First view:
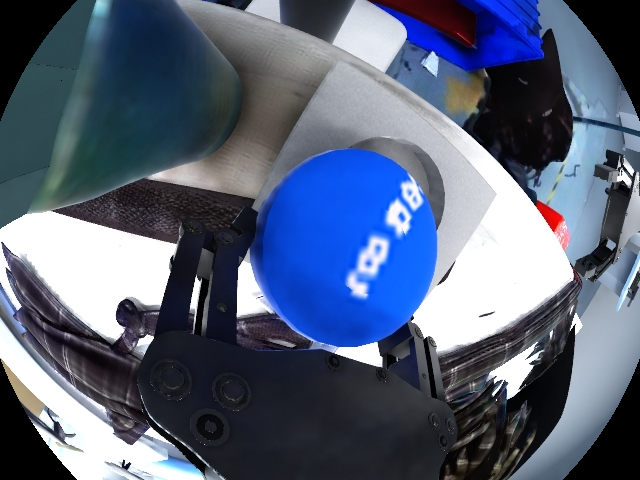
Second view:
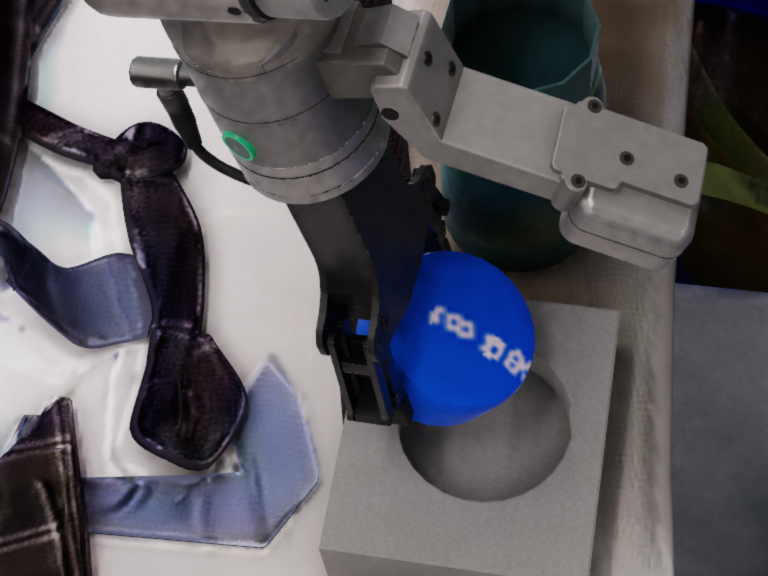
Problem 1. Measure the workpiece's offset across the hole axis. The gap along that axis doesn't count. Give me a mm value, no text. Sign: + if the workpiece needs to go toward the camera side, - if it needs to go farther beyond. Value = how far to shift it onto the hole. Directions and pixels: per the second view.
27.3
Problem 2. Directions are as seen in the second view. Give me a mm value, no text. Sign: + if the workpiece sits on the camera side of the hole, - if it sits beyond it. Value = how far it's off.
-27.3
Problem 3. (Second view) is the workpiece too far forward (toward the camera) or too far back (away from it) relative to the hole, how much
too far back, 27.3 mm
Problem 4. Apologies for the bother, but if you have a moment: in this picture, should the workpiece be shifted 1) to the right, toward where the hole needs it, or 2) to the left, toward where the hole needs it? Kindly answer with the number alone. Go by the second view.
1
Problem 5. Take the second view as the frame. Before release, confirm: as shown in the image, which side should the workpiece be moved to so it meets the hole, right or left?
Right
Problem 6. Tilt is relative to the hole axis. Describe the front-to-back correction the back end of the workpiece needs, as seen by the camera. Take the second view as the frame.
Leaning away from the camera
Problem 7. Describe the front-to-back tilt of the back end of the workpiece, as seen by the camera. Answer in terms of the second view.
Leaning toward the camera
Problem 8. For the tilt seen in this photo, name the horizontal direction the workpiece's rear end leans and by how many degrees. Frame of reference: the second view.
Right, 26°
